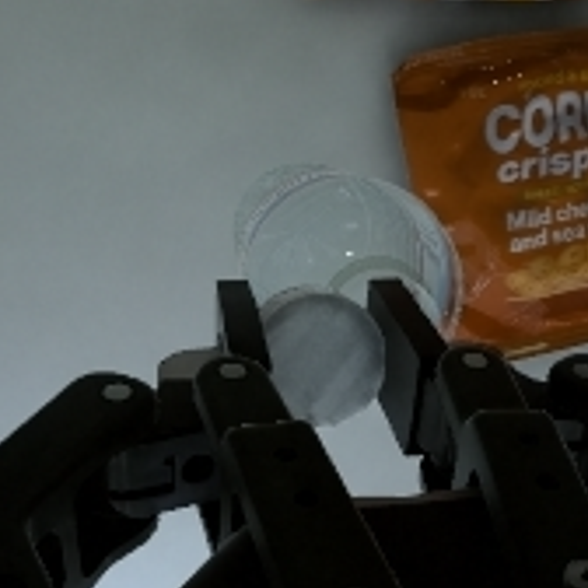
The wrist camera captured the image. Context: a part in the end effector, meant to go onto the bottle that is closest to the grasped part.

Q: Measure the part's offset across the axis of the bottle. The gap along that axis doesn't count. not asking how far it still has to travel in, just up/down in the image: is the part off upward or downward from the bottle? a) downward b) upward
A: a
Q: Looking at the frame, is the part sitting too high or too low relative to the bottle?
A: Too low
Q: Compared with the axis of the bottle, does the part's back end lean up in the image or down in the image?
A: up
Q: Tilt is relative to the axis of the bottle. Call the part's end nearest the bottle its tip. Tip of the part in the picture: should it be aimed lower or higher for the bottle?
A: higher
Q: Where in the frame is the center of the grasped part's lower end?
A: (307, 350)
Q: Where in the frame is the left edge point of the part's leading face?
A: (241, 351)
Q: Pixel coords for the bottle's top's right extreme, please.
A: (435, 315)
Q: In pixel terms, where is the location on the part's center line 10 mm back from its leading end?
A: (316, 359)
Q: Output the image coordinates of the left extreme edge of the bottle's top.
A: (318, 316)
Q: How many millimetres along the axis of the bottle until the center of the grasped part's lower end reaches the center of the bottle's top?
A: Unclear from this far: probably 17 to 38 mm. A closer look would help.
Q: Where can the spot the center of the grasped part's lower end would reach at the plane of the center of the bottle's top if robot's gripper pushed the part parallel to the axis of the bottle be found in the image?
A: (295, 322)
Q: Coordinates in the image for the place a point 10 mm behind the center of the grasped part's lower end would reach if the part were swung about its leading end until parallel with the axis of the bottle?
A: (313, 363)
